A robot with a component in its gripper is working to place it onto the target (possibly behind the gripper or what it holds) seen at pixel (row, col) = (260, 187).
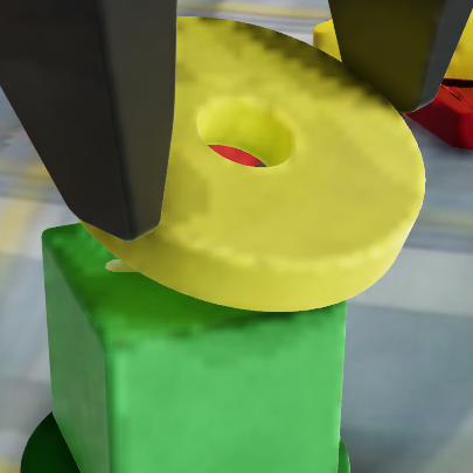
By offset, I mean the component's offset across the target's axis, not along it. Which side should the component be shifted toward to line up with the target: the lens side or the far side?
the lens side
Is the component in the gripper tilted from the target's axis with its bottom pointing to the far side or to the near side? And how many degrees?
far side, 14 degrees
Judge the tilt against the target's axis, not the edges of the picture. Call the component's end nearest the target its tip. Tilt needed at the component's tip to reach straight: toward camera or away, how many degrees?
Toward, 14°
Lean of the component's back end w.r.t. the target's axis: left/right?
right
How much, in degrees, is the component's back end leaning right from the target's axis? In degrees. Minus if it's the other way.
15
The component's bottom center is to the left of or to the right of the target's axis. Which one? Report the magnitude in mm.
right, 5.0 mm
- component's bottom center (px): (229, 180)
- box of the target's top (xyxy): [36, 186, 352, 346]
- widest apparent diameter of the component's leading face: 366 px
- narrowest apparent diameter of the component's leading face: 231 px
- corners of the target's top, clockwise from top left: (36, 225), (257, 186), (352, 298), (106, 346)
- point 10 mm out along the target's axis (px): (186, 187)
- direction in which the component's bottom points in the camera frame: [-0.22, 0.66, 0.72]
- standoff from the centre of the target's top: 9.9 mm
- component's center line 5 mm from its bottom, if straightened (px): (229, 142)
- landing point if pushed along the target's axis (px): (228, 251)
